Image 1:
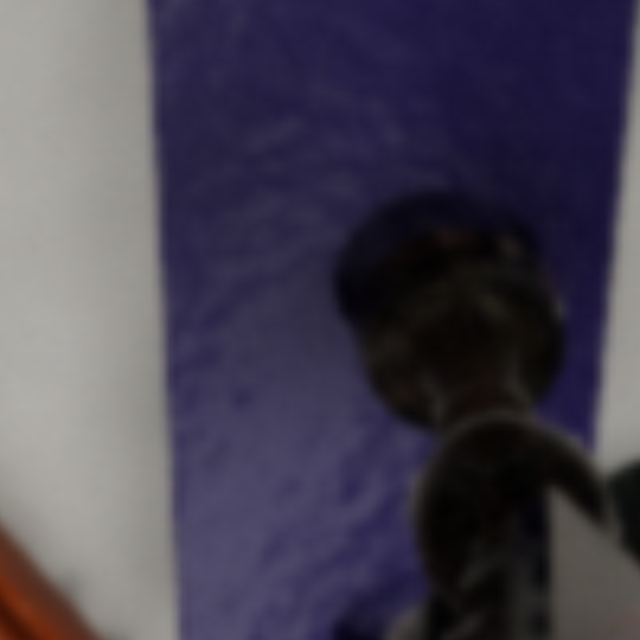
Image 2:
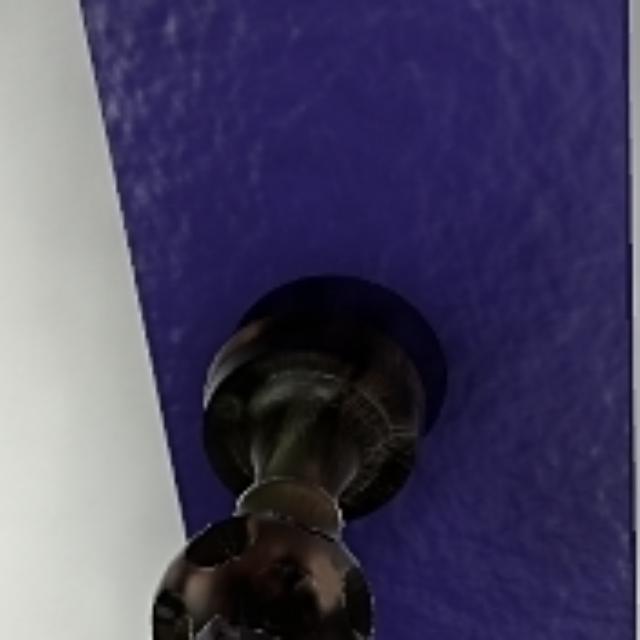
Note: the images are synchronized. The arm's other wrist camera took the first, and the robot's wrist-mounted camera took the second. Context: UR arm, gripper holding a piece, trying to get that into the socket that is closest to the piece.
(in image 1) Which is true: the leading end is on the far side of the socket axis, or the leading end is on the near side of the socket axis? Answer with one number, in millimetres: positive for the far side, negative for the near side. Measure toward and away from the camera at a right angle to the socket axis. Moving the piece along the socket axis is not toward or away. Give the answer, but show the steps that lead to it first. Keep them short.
Image 1: leading end at [456, 315], socket at [438, 279]
Image 2: leading end at [316, 401], socket at [336, 377]
Let g be the gap along the axis, d the offset away from image 1's camera, and s the offset to the right in image 1
s ≈ 1.7 mm
In image 1 it looks 5.6 mm out along the axis: 0.59 g + 0.81 d = 5.6
In image 2 it looks 3.8 mm out along the axis: 0.48 g - 0.78 d + 0.4 s = 3.8
Solving: g = 8.1 mm, d = 1.0 mm
Answer: 1.0
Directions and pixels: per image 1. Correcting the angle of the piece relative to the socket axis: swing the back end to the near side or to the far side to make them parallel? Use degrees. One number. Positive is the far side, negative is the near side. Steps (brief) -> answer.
If it were straight, the piece would be seen about 37° from end-on
It's seen about 32° from end-on
Its back end leans 37 - 32 = 5° to the near side, so its leading end points to the far side
Answer: 5
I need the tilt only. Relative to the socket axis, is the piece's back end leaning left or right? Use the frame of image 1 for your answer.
right
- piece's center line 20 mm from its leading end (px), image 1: [475, 393]
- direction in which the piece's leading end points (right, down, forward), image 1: [-0.03, -0.37, 0.93]
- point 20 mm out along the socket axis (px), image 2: [321, 449]
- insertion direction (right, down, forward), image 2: [0.09, -0.55, 0.83]
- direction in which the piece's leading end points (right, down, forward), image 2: [0.09, -0.62, 0.78]
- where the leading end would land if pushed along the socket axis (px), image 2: [322, 373]
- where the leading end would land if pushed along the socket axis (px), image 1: [450, 282]
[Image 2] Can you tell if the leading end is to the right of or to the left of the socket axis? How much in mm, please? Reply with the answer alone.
1.9 mm left
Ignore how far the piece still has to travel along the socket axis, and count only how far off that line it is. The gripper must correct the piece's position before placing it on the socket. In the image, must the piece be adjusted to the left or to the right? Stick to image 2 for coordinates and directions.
To the right
